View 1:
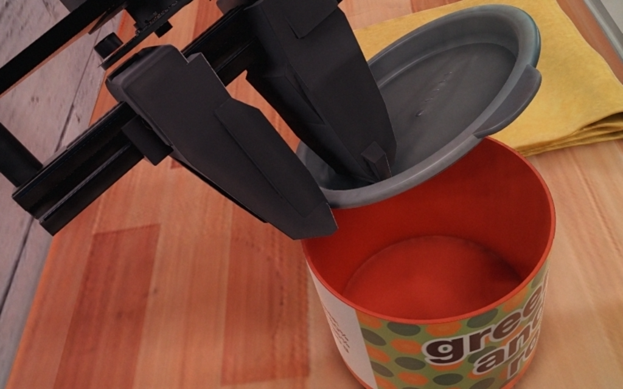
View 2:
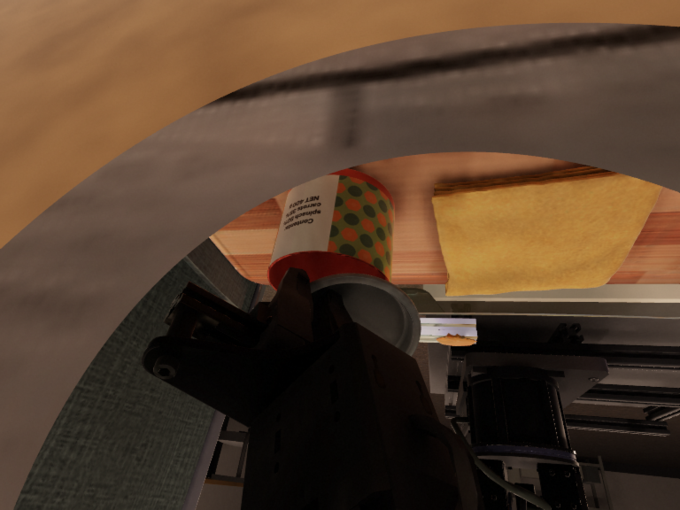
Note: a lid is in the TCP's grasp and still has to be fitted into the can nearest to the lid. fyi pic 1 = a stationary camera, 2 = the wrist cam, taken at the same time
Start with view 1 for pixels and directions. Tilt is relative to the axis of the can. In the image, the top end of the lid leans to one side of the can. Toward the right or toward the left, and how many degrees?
Toward the left, 26°
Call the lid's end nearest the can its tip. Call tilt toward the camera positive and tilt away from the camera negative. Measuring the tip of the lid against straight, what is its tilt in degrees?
+11°
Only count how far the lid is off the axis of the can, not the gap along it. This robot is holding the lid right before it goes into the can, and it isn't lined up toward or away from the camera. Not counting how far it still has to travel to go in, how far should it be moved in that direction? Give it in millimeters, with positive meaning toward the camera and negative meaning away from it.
+12.7 mm
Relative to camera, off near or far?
Far
